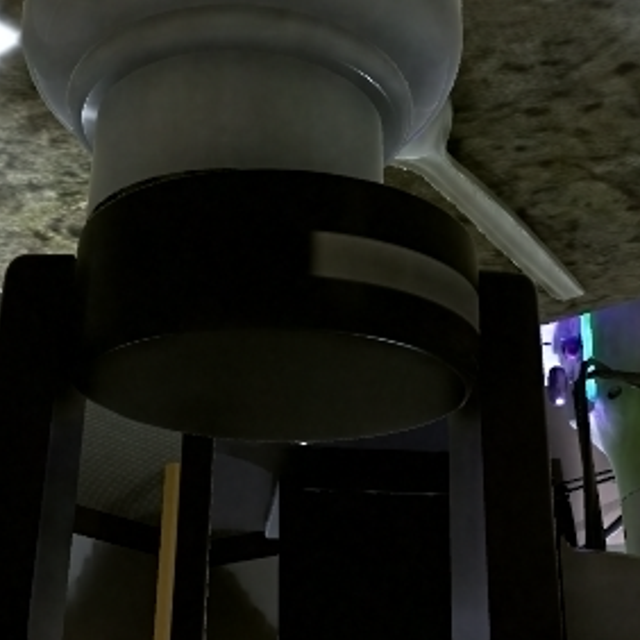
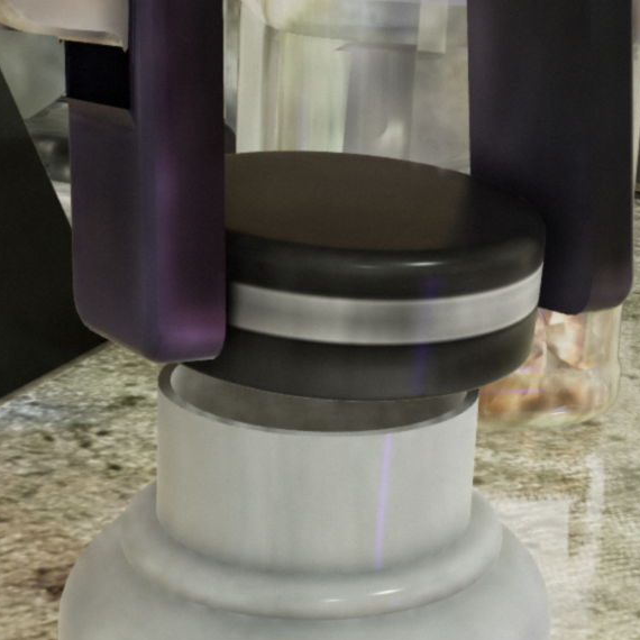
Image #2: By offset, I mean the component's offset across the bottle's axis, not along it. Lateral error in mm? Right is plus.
1.8 mm

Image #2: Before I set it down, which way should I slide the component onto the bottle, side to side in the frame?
Left

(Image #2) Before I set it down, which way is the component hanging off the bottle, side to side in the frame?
Right

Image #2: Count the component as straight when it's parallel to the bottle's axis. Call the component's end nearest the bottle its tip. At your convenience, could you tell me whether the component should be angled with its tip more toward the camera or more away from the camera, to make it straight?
Toward

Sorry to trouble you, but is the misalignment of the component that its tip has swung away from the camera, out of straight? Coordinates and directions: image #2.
Yes

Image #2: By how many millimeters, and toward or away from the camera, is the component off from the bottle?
6.2 mm away from the camera.
